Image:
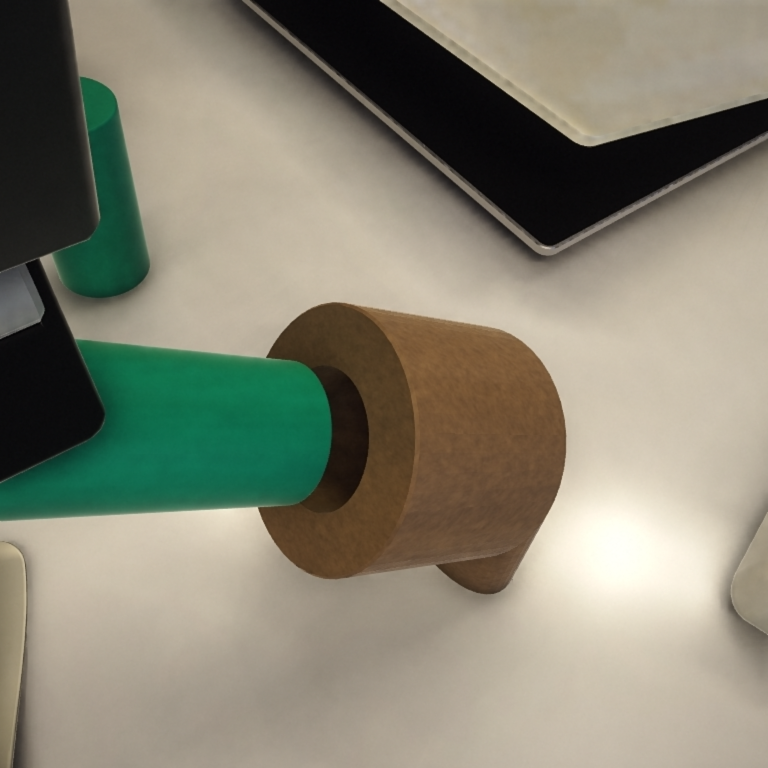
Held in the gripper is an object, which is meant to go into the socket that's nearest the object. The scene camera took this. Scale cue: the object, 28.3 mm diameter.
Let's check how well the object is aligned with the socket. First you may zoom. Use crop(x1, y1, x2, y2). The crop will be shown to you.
crop(30, 140, 470, 580)
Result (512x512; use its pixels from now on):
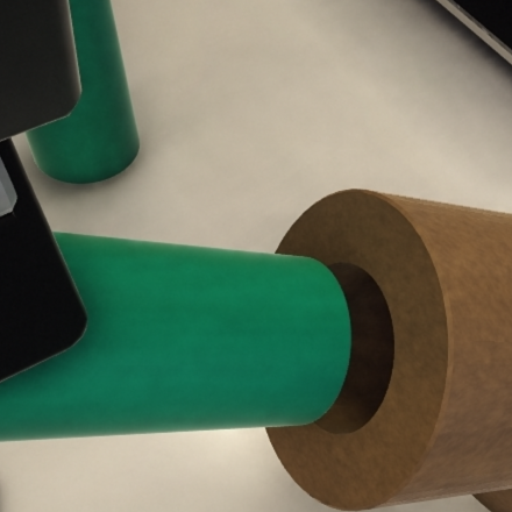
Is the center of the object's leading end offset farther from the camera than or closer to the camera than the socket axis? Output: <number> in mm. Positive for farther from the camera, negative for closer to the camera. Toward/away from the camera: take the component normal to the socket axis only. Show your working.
Leading end at [300, 340], socket at [338, 347]
Gap along the axis ≈ 5.6 mm
Pushed straight in, it lands at [327, 340]
Its miss has a component of 10.9 px farther from the camera
Scale that way ≈ 3.54 px/mm
Offset = 10.9 / 3.54 = 3.1 mm
Answer: 3.1
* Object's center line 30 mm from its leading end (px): [131, 336]
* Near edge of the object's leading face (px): [353, 340]
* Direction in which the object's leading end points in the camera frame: [0.74, 0.06, 0.67]
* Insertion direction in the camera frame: [0.74, 0.06, 0.67]
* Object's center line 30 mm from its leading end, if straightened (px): [131, 337]
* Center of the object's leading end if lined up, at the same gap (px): [311, 347]
